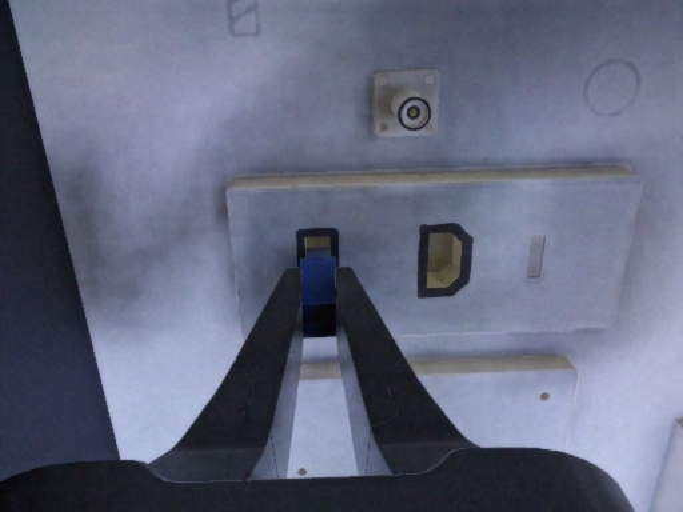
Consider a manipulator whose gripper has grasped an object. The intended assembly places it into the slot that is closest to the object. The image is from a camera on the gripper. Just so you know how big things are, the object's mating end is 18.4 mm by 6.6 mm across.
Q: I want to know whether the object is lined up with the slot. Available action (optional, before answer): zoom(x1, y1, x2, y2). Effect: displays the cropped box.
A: zoom(250, 210, 390, 350)
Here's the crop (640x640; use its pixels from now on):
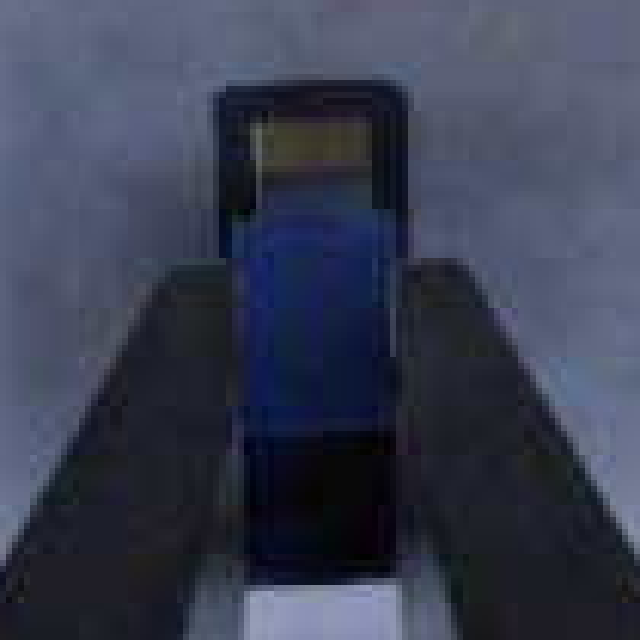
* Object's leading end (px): (319, 301)
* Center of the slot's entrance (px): (316, 260)
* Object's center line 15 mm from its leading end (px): (321, 415)
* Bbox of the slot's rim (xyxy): [251, 117, 379, 396]
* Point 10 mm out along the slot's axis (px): (316, 332)
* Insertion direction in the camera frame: [-0.03, -0.41, 0.91]
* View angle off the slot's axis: 26°
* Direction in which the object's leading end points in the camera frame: [-0.05, -0.42, 0.91]
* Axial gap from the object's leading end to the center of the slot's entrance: 0.1 mm
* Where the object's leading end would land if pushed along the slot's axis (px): (319, 300)

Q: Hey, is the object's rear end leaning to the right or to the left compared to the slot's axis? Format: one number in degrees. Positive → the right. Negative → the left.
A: 1

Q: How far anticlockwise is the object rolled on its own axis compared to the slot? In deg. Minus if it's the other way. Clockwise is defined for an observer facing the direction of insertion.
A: 1

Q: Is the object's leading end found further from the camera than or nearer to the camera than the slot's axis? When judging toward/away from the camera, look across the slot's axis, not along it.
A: Further

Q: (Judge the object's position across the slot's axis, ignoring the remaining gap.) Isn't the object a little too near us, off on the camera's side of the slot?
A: No
